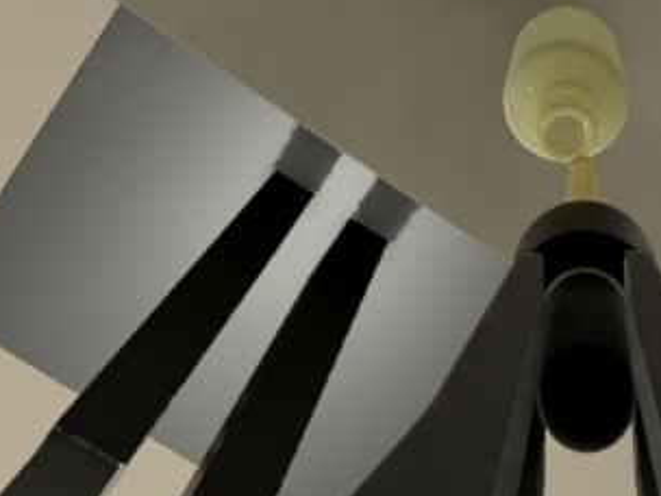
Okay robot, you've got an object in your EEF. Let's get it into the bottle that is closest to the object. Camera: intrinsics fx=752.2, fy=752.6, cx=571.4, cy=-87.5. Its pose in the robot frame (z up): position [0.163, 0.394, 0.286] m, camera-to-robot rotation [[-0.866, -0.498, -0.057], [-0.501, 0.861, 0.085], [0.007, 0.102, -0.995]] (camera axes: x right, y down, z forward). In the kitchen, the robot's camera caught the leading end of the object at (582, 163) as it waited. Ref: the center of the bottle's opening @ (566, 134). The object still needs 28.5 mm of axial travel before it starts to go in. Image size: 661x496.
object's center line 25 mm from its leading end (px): (582, 197)
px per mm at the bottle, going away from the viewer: 3.4
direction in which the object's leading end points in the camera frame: [0.01, 0.05, 1.00]
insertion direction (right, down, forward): [-0.01, -0.10, 0.99]
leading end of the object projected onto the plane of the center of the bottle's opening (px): (579, 119)
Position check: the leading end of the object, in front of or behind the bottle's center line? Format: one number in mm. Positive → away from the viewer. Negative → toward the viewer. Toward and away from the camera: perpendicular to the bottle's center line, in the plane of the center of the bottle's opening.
-4
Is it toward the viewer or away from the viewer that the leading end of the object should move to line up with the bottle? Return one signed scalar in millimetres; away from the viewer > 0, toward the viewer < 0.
4
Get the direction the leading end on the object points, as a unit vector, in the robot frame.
[-0.09, 0.12, -0.99]
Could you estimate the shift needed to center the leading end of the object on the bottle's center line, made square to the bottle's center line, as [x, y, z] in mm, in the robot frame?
[1.1, 5.6, 0.0]
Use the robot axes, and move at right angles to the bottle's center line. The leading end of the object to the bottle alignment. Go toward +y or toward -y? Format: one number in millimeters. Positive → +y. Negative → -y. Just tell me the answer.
6
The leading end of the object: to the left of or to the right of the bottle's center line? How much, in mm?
right, 4 mm
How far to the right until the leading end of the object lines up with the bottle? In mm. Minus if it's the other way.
-4
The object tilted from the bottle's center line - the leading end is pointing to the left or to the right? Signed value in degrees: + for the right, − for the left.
1
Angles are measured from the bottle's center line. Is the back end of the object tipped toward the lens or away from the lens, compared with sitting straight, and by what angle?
Toward the lens, 9°
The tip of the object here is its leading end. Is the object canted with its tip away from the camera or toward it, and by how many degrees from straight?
Tip away from the camera, 9°
